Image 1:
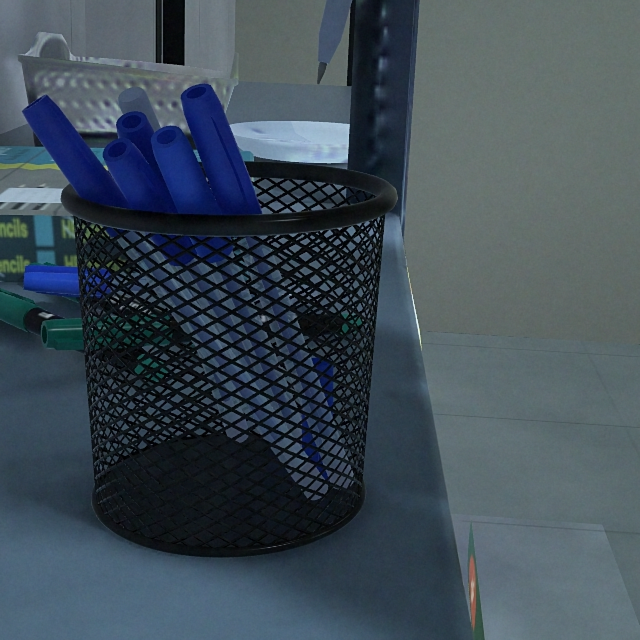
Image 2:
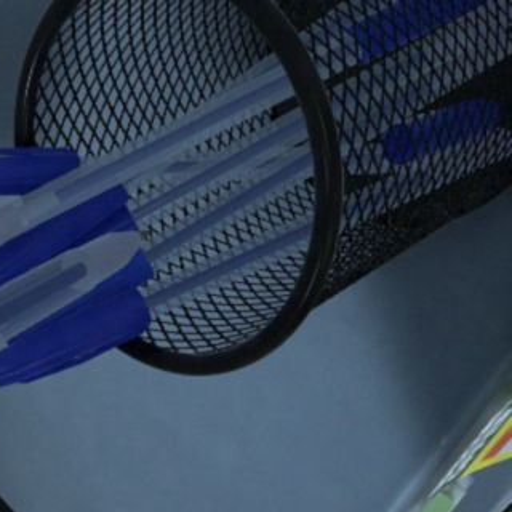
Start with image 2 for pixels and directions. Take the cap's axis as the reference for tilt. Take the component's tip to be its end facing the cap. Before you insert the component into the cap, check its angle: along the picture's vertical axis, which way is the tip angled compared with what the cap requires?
Up

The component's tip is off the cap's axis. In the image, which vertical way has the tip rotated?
Up

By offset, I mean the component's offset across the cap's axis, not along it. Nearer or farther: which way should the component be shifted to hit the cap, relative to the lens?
Nearer

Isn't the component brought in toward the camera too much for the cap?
No

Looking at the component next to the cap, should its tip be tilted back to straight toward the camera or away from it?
Its tip should be tilted back toward the camera.
